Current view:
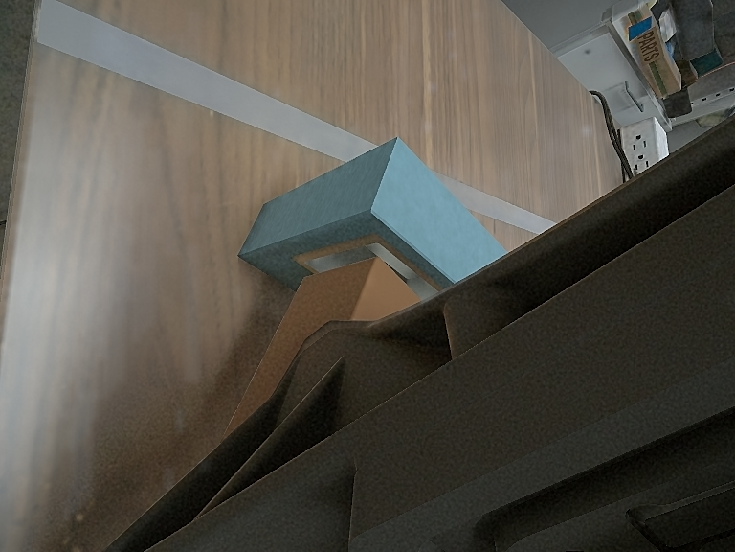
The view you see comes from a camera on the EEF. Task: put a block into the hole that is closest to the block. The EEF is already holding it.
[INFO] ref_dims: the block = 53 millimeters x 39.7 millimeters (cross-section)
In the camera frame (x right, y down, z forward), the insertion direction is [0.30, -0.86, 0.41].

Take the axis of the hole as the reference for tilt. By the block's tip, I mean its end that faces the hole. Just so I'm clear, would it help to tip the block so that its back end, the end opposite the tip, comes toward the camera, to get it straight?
No

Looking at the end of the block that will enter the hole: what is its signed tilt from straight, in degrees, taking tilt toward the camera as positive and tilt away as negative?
-8°

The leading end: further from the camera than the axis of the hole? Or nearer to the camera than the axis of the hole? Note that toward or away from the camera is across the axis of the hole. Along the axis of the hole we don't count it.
nearer

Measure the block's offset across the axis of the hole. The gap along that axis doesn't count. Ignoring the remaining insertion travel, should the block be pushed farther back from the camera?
Yes.

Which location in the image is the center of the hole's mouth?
(387, 290)

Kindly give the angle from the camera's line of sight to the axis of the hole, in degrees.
67

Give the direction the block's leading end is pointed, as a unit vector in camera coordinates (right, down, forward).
[0.32, -0.78, 0.54]

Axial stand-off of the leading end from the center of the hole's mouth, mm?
10 mm

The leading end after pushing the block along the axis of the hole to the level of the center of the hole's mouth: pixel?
(389, 285)

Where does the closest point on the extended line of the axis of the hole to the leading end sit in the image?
(380, 312)
